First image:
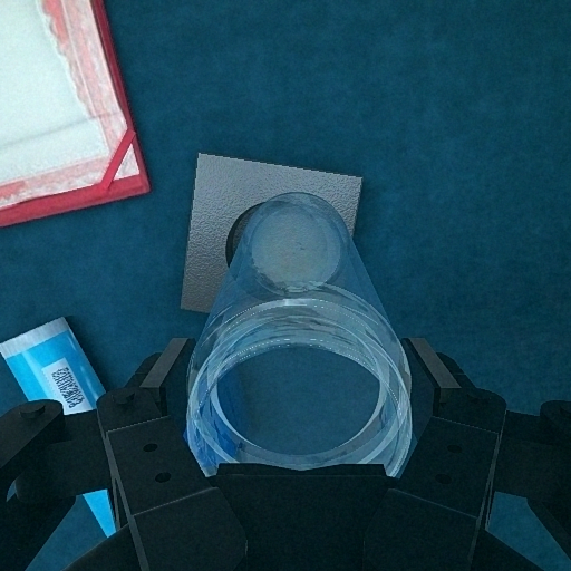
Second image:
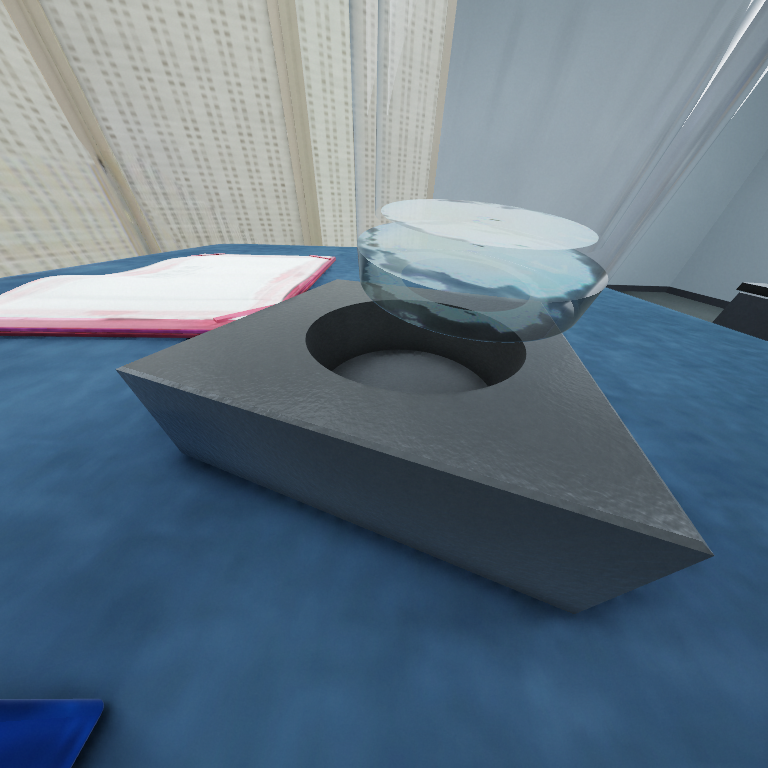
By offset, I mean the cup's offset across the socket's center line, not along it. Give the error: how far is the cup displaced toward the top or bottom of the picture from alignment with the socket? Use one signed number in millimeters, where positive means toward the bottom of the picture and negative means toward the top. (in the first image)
-8 mm
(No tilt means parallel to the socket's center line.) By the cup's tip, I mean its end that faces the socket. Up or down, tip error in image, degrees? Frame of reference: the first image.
Up 9.6°
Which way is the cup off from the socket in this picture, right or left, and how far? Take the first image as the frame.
Right, 14 mm
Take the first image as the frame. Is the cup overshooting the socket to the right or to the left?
right
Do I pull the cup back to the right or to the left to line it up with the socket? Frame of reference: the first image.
left
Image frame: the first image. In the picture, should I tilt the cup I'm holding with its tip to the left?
No
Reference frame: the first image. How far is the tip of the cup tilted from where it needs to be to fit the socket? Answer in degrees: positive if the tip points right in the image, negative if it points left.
-3.7°
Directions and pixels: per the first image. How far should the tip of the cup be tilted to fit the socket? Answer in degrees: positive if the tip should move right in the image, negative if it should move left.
+3.7°
